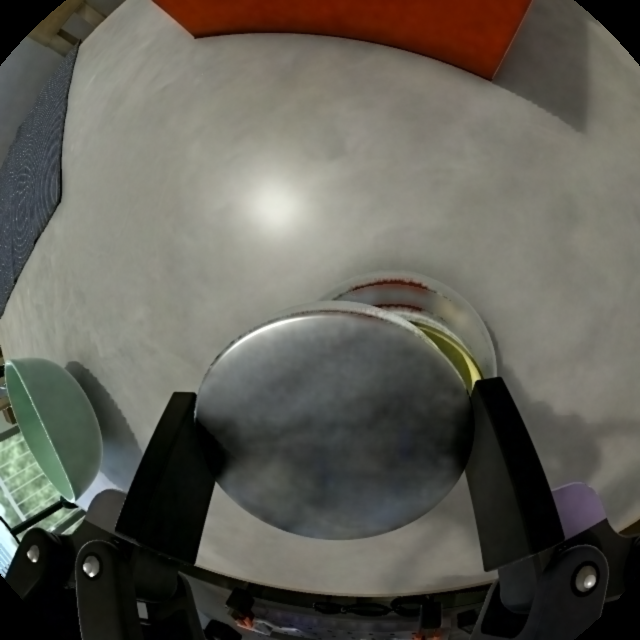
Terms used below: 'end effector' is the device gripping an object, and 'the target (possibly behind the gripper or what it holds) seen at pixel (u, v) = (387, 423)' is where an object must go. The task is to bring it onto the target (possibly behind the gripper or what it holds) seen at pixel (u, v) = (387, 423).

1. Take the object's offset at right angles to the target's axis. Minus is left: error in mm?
-13.5 mm
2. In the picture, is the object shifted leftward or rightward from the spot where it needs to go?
It's shifted leftward.
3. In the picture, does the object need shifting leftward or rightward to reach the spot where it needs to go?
It needs shifting rightward.
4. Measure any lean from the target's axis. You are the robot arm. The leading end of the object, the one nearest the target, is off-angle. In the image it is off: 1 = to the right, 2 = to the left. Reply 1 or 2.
2
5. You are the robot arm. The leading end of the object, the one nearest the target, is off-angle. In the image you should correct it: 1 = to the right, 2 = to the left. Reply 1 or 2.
1
